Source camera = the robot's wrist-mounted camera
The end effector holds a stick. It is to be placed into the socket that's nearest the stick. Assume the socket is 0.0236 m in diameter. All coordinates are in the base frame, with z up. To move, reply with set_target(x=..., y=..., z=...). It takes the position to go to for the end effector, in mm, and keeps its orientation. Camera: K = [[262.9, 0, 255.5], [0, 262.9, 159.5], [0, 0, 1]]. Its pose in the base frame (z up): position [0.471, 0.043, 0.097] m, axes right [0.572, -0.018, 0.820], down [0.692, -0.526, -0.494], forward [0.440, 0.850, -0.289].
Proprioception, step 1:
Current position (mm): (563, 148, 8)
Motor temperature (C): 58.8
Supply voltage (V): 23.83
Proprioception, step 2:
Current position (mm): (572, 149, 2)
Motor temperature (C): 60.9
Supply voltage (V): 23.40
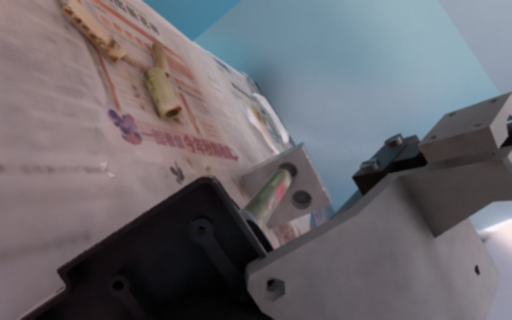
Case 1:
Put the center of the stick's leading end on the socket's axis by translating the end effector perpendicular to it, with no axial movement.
set_target(x=572, y=149, z=7)
